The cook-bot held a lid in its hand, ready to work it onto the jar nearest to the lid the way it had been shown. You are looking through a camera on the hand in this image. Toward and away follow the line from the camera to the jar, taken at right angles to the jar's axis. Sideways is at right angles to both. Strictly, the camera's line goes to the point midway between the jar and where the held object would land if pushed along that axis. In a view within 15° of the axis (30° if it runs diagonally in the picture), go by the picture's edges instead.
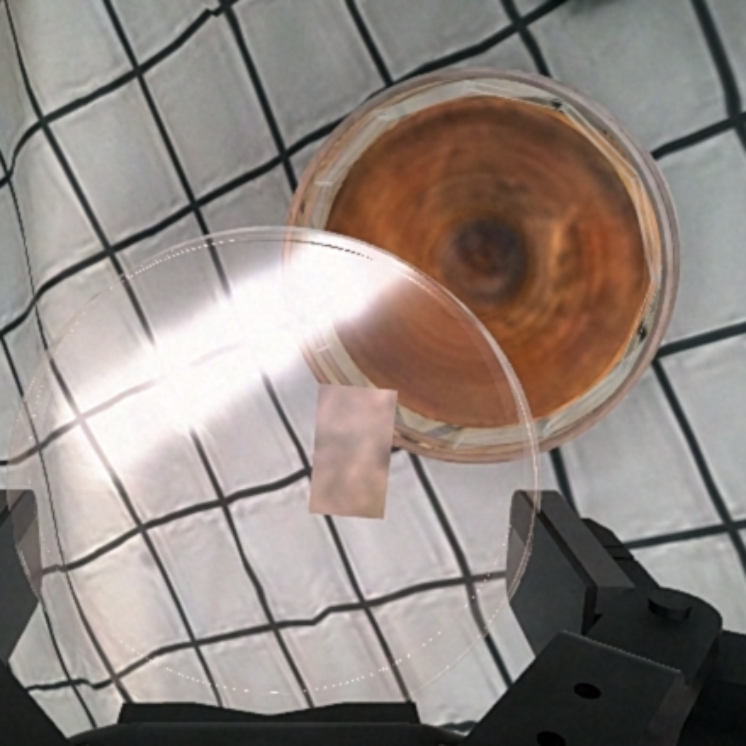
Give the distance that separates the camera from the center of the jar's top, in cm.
18.0 cm
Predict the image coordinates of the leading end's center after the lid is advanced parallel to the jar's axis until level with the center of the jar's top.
(380, 404)
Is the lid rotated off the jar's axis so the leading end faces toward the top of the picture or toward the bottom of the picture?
up
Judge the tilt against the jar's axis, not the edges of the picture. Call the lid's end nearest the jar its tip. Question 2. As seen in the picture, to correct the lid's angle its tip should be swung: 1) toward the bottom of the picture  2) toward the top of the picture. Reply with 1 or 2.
1
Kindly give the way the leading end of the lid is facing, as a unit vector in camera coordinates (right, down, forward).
[-0.01, -0.24, 0.97]
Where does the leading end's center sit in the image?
(275, 476)
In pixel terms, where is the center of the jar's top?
(455, 275)
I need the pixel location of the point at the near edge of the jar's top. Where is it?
(647, 162)
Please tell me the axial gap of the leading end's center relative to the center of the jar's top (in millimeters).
51.9 mm
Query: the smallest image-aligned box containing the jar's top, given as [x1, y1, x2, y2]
[280, 66, 673, 465]
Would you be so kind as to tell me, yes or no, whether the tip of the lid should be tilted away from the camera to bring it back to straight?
No
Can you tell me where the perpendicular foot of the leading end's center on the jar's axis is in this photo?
(365, 310)
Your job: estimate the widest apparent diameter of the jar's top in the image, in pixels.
400 px
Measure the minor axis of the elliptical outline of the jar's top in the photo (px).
387 px
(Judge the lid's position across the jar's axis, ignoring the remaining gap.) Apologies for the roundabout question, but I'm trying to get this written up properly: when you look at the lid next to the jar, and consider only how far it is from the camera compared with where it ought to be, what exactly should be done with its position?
Move it closer to the camera
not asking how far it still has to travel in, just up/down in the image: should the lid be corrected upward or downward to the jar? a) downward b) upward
b
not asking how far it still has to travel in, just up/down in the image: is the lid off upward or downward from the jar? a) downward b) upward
a
